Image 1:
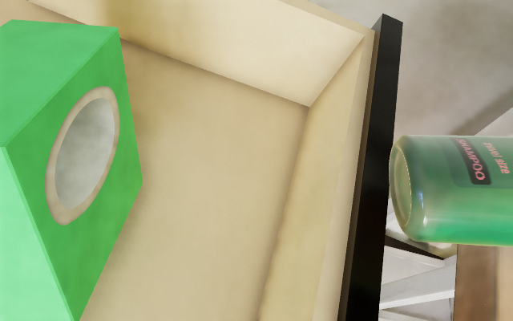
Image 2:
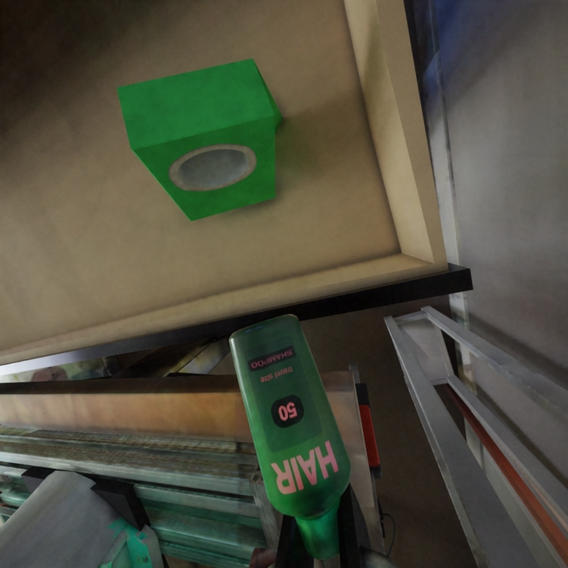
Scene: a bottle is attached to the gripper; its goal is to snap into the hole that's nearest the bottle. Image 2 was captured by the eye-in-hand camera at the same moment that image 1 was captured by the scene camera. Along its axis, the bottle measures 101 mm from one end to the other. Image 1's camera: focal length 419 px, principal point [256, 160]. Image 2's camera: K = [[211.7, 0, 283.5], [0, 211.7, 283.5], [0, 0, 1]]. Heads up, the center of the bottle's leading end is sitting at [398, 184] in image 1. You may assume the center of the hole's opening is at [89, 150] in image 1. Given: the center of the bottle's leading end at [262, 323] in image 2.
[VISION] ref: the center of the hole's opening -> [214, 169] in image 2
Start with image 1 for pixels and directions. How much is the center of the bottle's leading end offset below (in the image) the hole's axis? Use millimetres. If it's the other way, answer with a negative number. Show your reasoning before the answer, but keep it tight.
Leading end at [398, 184], hole at [89, 150]
Gap along the axis ≈ 102.0 mm
Pushed straight in, it lands at [90, 157]
Its miss has a component of 7.5 px down in the image
Scale that way ≈ 3.02 px/mm
Offset = 7.5 / 3.02 = 2.5 mm
Answer: +2.5
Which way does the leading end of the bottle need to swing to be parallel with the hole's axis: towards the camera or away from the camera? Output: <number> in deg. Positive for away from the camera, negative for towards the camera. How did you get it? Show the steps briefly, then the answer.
Leading end at [398, 184]
30 mm back along its center line: [495, 187]
If it were straight, that would be at [493, 192]
The difference has a component of 2.2 px towards the camera
At about 1.66 px/mm, that's 2.2 / 1.66 = 1.3 mm
Its back end leans asin(1.3 / 30) = 2° that way, so its leading end points away from the camera
Answer: -2
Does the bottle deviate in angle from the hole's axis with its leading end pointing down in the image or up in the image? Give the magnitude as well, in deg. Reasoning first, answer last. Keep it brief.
Leading end at [398, 184]
30 mm back along its center line: [495, 187]
If it were straight, that would be at [493, 192]
The difference has a component of 5.1 px up in the image
At about 3.13 px/mm, that's 5.1 / 3.13 = 1.6 mm
Its back end leans asin(1.6 / 30) = 3° that way, so its leading end points down in the image
Answer: down, 3 degrees
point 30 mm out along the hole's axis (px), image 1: [178, 157]
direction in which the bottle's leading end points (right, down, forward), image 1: [-1.00, -0.03, 0.08]
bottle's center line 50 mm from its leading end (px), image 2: [291, 417]
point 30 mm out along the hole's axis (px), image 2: [227, 210]
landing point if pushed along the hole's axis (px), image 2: [215, 173]
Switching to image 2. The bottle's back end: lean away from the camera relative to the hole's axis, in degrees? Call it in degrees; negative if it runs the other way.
-4
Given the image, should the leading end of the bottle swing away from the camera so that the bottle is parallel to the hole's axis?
no
